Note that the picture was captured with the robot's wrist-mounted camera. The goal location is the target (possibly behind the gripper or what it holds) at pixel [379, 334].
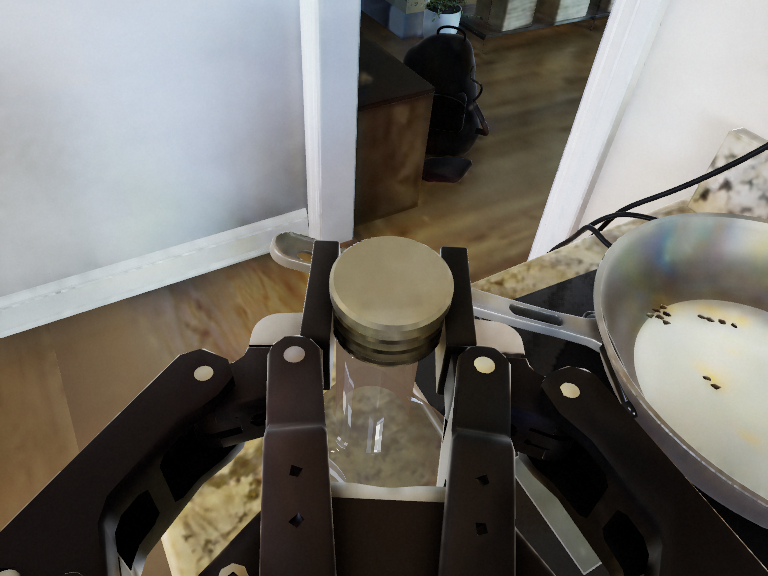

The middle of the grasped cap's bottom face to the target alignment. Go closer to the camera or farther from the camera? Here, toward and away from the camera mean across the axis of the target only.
farther
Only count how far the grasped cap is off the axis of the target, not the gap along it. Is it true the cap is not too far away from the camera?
Yes
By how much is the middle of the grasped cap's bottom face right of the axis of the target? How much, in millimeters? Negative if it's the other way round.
2
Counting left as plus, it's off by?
-2 mm
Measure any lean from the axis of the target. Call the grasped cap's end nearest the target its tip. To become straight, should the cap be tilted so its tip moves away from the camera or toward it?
It should be tilted so its tip moves toward the camera.
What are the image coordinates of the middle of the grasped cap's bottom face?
(388, 318)
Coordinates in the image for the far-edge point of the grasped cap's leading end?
(392, 275)
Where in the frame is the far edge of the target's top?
(382, 302)
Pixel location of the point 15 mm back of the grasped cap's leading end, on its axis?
(391, 282)
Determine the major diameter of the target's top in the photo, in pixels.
86 px
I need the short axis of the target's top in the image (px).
66 px
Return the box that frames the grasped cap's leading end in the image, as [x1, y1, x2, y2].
[330, 275, 445, 367]
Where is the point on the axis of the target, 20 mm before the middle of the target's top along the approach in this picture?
(383, 285)
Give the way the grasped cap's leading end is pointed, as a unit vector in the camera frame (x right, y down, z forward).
[-0.06, 0.64, 0.77]
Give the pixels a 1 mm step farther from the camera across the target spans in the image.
2.7
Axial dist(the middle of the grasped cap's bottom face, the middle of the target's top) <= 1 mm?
no
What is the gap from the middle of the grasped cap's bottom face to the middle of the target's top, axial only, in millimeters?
11 mm
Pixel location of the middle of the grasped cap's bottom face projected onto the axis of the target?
(381, 307)
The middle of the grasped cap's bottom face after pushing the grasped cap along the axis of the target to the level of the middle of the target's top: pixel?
(385, 345)
